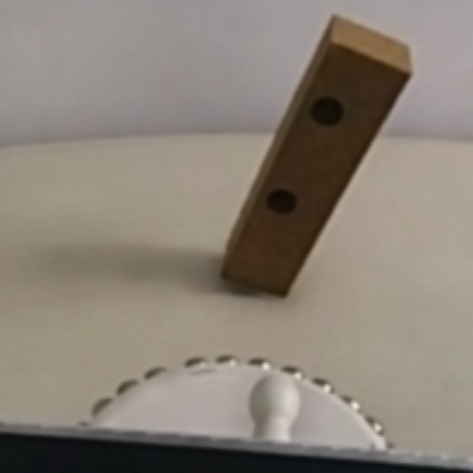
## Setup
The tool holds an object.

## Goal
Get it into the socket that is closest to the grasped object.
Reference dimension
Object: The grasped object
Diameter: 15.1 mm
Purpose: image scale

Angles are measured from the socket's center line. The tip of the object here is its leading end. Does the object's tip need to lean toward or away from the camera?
It needs to lean away from the camera.
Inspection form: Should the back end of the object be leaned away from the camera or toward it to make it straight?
The back end should be leaned 12° toward the camera.
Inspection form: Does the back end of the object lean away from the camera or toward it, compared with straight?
The back end leans 12° away from the camera.
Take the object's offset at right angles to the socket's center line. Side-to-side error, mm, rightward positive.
-10 mm
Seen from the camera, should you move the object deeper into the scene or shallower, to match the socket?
Deeper
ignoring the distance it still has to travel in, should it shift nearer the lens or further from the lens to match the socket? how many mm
further from the lens, 6 mm
